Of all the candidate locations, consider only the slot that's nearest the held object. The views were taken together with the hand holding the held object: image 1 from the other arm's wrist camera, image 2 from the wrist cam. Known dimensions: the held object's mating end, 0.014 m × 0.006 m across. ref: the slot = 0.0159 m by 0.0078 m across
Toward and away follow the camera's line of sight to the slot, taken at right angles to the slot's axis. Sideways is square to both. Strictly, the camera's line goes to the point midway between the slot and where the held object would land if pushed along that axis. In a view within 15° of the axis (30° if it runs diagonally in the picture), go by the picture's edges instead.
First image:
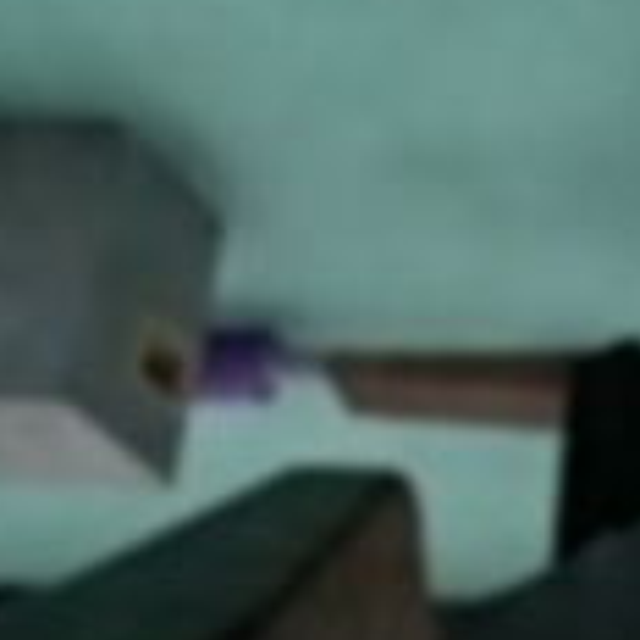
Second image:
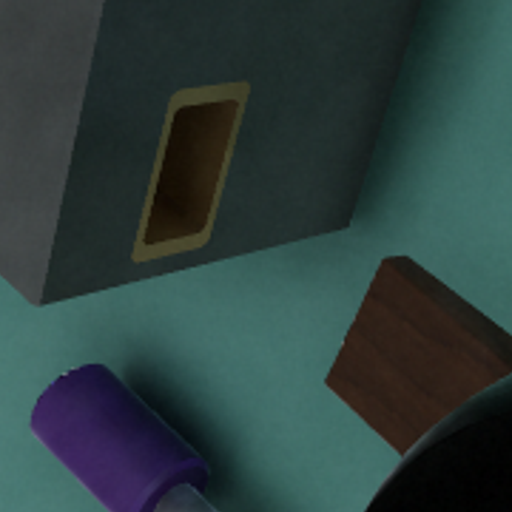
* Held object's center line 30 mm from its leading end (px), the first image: [539, 390]
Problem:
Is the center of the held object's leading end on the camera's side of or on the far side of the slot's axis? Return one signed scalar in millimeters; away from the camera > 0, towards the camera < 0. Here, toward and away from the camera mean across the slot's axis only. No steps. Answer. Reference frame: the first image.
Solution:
-2.7
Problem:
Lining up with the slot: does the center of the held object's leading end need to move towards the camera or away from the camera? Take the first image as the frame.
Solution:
Away
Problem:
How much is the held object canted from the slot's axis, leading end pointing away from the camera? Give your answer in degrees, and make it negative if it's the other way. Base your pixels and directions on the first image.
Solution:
-1
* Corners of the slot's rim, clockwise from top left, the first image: [148, 321], [188, 357], [177, 409], [137, 374]
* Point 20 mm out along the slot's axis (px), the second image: [325, 284]
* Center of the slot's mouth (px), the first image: [163, 365]
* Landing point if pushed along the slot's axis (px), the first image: [154, 380]
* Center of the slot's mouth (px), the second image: [190, 172]
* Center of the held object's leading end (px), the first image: [336, 385]
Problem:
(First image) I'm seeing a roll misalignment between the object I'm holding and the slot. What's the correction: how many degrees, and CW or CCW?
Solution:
9° CCW
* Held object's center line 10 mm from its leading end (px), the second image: [440, 383]
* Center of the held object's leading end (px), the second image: [362, 318]
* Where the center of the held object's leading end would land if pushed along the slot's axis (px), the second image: [171, 160]
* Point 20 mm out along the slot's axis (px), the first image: [295, 369]
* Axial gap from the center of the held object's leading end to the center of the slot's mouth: 27.3 mm
